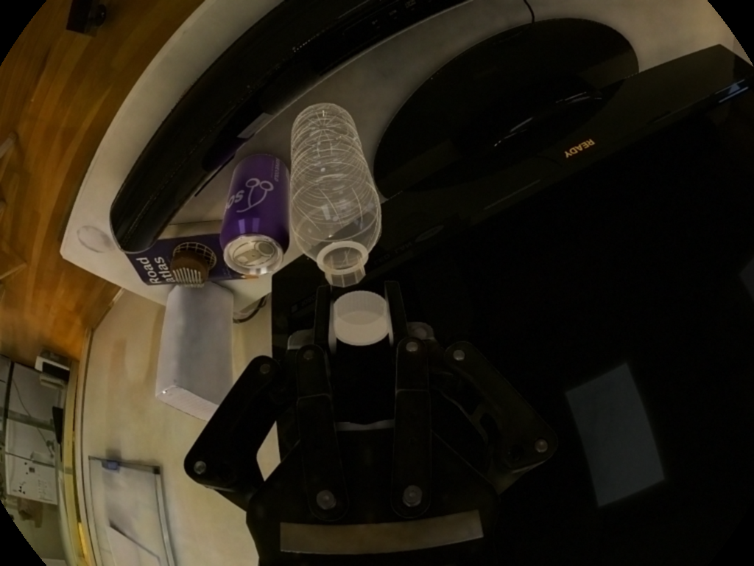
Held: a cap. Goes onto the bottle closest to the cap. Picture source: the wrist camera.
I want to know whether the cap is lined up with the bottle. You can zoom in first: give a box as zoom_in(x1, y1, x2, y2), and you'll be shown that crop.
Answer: zoom_in(270, 220, 420, 370)
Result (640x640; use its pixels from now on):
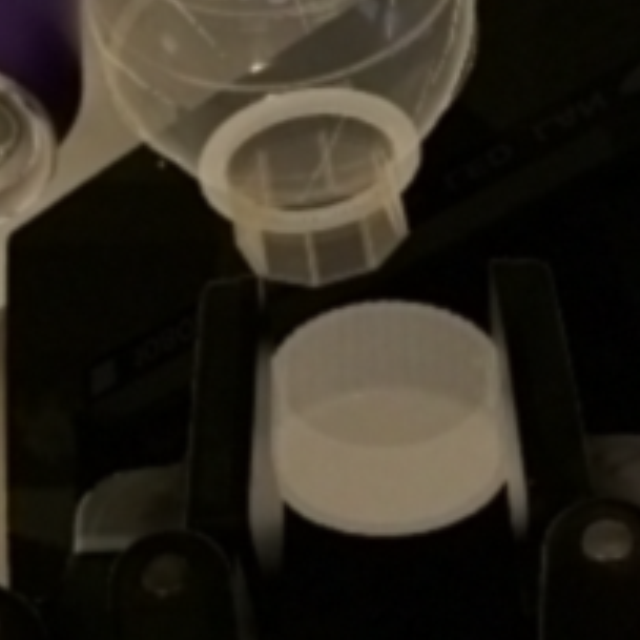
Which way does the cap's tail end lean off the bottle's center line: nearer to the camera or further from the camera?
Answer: nearer
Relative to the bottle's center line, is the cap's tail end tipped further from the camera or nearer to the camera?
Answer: nearer
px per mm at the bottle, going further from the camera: 4.1
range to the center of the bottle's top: 17.7 cm
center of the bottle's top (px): (323, 239)
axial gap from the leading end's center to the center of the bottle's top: 26.9 mm
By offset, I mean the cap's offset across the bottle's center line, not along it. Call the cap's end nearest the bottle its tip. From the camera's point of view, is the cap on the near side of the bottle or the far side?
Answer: The near side.
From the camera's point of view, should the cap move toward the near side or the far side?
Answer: Toward the far side.
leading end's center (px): (386, 382)
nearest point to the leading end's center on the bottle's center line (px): (354, 412)
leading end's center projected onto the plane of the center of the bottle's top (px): (352, 206)
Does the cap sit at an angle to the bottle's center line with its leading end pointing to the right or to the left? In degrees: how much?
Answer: 7° right
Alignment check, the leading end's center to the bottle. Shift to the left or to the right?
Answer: left
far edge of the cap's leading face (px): (395, 455)
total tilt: 15°
